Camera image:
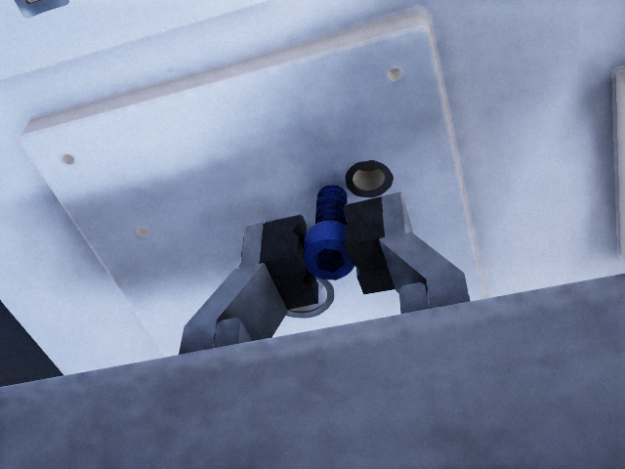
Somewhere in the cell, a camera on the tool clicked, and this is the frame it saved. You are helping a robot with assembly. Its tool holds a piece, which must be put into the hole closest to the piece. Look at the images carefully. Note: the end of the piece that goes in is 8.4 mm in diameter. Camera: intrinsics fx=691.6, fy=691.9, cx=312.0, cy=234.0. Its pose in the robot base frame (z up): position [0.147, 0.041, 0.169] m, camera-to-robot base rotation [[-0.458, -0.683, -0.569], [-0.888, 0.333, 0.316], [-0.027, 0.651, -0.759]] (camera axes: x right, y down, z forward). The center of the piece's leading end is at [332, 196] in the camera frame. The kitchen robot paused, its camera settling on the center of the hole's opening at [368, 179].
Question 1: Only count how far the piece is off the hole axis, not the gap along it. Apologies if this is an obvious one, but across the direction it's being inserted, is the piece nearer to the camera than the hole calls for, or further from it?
further
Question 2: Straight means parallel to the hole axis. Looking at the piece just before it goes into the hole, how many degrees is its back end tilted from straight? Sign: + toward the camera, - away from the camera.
+4°
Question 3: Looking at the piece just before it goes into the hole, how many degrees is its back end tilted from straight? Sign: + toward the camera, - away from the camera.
+4°
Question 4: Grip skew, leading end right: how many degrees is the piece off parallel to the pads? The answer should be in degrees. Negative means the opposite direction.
+1
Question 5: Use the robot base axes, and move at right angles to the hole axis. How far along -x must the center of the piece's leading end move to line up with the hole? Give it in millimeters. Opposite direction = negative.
+1
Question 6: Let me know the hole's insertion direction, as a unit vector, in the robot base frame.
[0.00, 0.00, -1.00]
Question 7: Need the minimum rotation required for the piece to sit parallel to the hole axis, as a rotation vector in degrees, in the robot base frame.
[0, -4, 0]
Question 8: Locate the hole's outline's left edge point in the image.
[352, 180]
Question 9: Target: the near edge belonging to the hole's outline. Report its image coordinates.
[368, 166]
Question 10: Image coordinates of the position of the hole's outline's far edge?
[368, 192]
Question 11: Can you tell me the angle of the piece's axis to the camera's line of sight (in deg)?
34°
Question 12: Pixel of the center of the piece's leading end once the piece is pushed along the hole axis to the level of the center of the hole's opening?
[332, 190]
